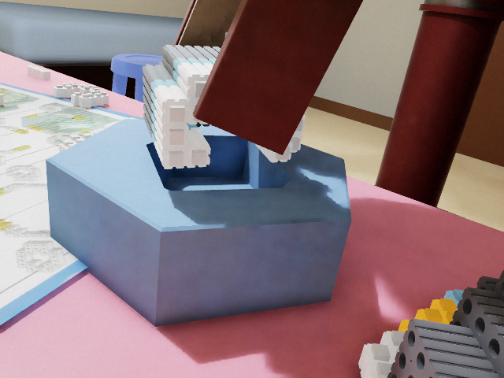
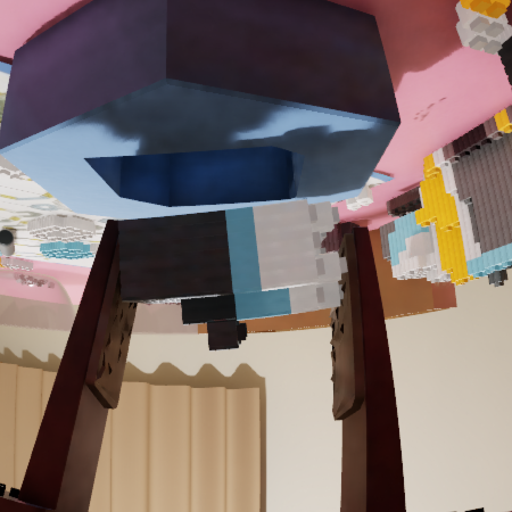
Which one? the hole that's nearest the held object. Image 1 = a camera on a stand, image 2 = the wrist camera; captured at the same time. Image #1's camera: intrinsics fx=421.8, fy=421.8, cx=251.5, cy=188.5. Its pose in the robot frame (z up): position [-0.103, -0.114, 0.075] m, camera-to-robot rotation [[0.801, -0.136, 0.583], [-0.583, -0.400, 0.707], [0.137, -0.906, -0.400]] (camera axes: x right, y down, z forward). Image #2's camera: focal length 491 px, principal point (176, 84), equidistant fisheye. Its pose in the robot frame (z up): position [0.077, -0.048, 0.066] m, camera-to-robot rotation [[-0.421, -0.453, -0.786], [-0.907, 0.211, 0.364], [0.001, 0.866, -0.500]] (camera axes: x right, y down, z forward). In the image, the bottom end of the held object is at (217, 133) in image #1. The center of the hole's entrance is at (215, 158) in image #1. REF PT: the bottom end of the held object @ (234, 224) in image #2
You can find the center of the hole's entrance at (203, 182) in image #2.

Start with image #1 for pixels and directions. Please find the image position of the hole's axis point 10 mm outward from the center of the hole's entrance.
(218, 128)
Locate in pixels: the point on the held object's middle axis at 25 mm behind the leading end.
(222, 48)
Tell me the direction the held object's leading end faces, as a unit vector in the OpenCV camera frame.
[-0.10, 0.88, 0.47]
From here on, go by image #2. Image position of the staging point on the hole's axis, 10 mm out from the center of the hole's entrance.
(204, 221)
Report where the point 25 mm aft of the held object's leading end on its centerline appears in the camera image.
(243, 326)
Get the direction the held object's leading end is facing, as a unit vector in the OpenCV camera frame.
[-0.07, -0.89, 0.45]
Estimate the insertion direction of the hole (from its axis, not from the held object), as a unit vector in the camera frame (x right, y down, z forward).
[0.00, -0.87, 0.50]
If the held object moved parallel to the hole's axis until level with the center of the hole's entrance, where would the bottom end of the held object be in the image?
(232, 184)
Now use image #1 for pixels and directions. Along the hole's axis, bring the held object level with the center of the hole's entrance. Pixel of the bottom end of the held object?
(213, 166)
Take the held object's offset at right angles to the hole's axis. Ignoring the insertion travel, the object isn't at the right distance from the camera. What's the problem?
It's too close to the camera.
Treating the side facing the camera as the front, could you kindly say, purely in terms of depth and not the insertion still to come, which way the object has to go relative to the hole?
Toward the back
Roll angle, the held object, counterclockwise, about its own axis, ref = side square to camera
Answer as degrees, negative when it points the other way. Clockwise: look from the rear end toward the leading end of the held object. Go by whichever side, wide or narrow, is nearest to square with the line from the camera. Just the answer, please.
+17.3
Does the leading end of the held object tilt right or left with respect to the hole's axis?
Right
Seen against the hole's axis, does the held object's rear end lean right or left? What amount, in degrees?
Left, 2.3 deg
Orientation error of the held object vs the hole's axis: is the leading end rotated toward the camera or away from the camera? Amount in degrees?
Away, 4.2 deg
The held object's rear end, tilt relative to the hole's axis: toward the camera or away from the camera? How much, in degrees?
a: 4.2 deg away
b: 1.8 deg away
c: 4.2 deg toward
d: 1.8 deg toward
c
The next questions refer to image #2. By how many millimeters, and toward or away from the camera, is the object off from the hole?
2 mm away from the camera.
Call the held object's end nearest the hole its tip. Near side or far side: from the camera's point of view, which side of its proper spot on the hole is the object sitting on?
Far side
